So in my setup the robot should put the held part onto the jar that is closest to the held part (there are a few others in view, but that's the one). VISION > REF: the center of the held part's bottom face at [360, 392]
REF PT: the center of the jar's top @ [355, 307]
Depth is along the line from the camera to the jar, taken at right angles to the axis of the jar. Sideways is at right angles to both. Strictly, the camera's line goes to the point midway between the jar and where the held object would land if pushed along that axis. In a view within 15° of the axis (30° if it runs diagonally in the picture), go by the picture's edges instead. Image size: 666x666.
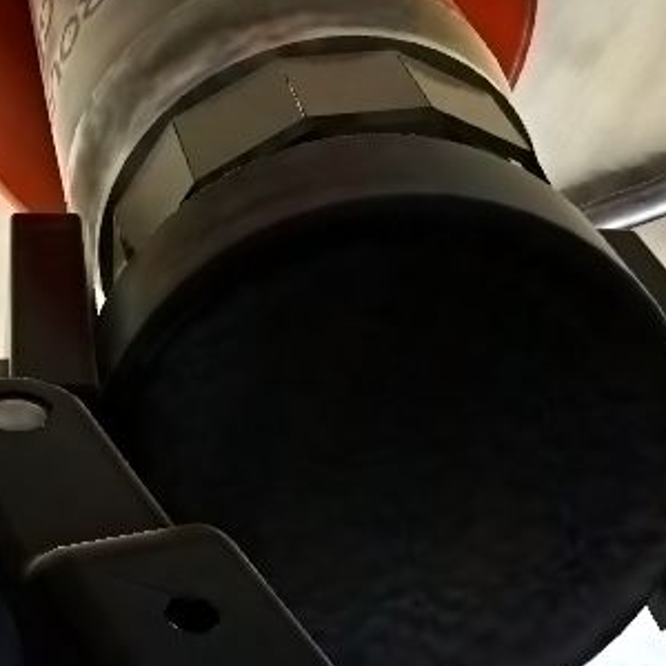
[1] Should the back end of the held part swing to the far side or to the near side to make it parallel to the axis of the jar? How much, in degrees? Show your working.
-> If it were straight, the held part would be seen about 42° from end-on
It's seen about 31° from end-on
Its back end leans 42 - 31 = 11° to the near side, so its leading end points to the far side
Answer: far side, 11°
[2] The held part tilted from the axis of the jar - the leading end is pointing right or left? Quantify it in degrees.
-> right, 1°
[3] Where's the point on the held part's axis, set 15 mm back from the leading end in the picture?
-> [398, 486]
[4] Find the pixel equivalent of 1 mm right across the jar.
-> 10.9
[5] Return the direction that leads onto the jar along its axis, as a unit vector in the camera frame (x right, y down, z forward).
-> [-0.11, -0.44, 0.89]
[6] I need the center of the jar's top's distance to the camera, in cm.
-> 15.8 cm
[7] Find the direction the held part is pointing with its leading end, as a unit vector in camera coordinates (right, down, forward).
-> [-0.02, -0.29, 0.96]
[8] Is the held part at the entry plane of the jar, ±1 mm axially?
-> no
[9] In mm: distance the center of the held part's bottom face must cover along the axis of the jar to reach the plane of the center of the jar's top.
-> 10.6 mm
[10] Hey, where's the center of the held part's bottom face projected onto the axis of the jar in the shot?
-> [389, 379]
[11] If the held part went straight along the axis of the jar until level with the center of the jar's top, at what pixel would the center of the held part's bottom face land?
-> [328, 319]
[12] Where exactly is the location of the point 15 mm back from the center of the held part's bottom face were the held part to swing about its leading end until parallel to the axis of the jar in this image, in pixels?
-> [413, 512]
